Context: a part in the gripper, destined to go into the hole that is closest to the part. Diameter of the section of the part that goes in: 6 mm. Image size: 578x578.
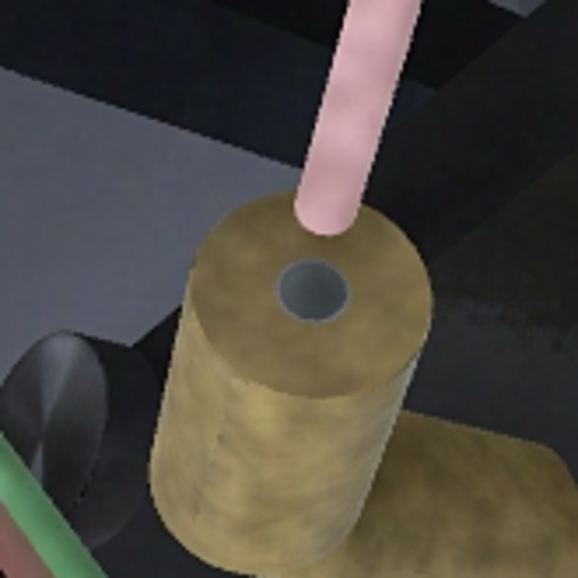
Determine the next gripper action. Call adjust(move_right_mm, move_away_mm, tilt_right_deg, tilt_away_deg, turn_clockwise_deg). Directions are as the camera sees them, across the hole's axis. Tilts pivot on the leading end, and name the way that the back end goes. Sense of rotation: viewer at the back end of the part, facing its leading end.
adjust(1.0, -2.6, 0, 0, 0)
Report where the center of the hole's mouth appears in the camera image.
(312, 290)
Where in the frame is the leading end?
(325, 209)
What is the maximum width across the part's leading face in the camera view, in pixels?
62 px
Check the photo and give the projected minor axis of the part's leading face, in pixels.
51 px
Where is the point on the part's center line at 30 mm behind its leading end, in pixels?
(380, 21)
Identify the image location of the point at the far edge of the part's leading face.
(332, 184)
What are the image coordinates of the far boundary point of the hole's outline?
(320, 263)
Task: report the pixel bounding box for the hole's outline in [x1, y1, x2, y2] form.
[279, 262, 346, 320]
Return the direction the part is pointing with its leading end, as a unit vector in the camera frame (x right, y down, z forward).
[-0.25, 0.62, 0.75]
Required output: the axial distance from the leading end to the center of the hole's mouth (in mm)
10.6 mm
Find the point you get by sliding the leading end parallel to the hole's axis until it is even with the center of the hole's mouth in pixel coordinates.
(309, 266)
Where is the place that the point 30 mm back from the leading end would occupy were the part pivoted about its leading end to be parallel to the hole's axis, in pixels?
(379, 20)
